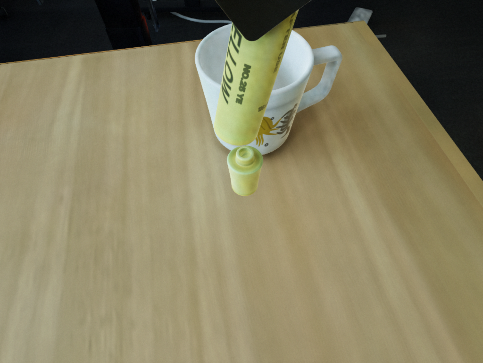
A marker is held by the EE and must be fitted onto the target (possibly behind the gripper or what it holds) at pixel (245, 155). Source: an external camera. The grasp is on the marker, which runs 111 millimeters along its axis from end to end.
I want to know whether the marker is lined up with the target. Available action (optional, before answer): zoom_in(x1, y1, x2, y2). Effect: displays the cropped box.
zoom_in(140, 50, 320, 230)
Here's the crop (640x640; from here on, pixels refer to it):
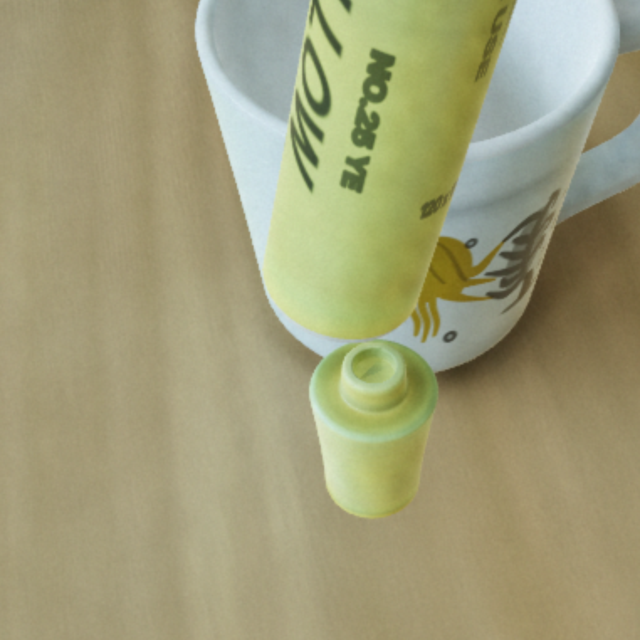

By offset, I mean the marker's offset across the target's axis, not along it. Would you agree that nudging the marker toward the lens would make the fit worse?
Yes

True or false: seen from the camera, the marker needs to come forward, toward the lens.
False

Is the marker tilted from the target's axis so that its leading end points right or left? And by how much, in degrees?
left, 11 deg

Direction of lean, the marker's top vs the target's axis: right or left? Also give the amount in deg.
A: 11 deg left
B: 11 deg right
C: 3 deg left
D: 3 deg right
B

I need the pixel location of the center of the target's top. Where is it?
(374, 373)

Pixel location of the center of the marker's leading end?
(339, 285)

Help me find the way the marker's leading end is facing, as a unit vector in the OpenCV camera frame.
[-0.18, 0.53, 0.83]

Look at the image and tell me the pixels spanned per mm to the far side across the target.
5.6

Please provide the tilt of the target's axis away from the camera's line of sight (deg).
38 deg

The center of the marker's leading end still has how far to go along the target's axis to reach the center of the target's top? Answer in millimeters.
28 mm

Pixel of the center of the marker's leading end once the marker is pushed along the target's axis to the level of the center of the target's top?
(343, 426)

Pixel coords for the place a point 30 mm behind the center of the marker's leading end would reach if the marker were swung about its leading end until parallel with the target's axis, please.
(334, 66)
